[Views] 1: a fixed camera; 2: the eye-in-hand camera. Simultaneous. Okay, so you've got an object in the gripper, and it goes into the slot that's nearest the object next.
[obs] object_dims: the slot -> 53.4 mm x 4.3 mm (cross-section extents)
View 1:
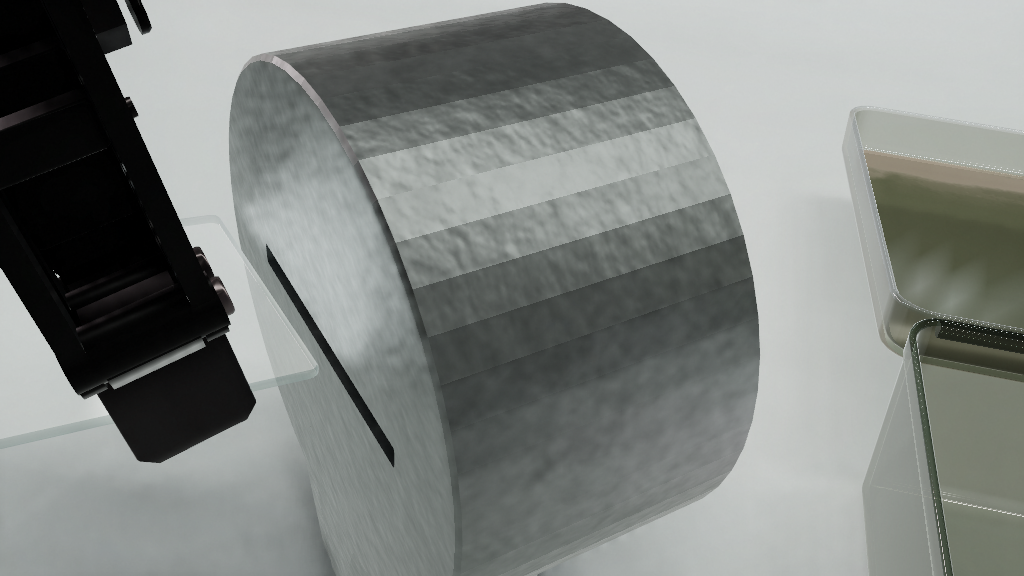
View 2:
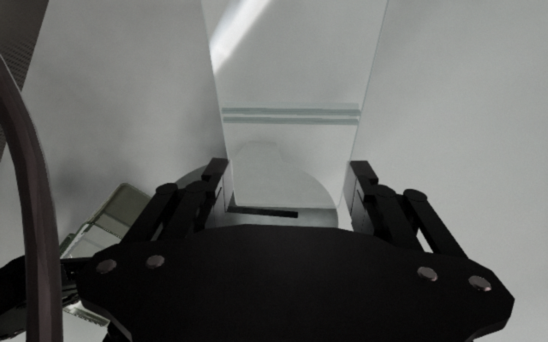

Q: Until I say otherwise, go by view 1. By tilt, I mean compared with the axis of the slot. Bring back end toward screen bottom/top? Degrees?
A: Toward screen bottom, 5°

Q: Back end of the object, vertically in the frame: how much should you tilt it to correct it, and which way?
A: 5°, down

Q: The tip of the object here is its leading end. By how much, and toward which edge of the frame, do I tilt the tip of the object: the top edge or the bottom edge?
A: 5° toward the top edge

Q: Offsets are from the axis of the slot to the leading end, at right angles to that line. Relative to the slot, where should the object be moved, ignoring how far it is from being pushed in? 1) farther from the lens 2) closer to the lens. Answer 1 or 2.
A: 2

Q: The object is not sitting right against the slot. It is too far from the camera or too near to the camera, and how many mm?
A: Too far from the camera, by 17.4 mm.

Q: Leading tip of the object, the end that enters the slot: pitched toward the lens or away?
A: Away

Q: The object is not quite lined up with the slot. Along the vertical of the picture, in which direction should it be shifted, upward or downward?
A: Downward

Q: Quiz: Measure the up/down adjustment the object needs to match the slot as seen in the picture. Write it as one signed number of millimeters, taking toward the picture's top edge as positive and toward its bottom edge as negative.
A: -12.1 mm

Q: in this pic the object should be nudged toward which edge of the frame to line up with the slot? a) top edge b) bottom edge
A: b
